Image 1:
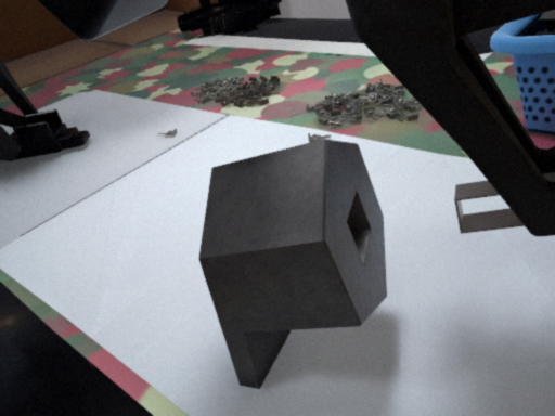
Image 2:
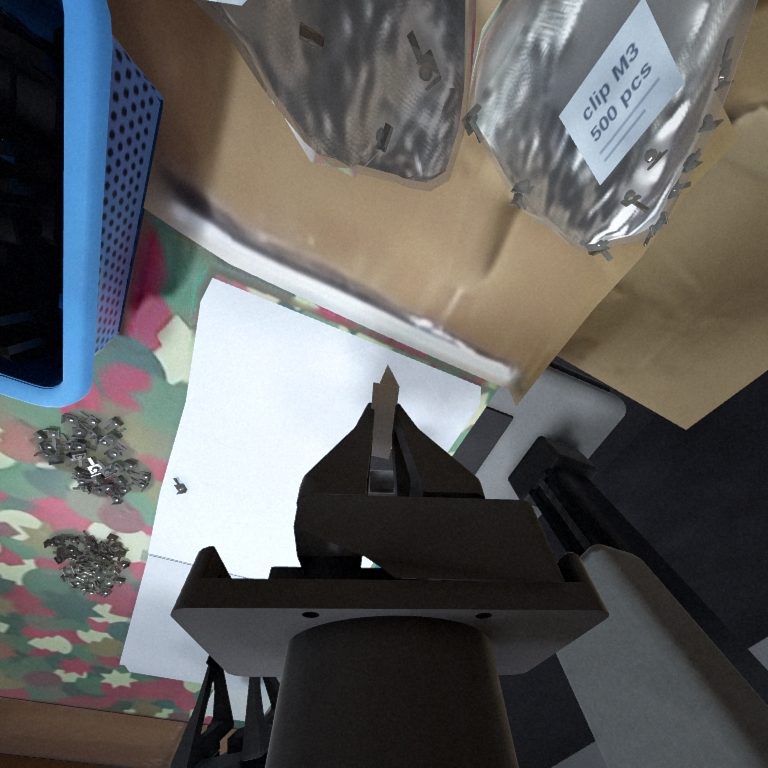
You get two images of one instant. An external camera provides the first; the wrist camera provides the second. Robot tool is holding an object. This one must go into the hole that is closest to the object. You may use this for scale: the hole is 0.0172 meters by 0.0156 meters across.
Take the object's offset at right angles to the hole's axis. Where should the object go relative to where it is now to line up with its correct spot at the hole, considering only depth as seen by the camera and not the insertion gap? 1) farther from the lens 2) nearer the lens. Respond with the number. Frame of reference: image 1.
2
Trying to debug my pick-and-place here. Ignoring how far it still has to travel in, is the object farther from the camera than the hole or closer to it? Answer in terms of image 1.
Farther
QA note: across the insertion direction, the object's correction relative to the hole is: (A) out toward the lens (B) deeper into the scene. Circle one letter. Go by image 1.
A
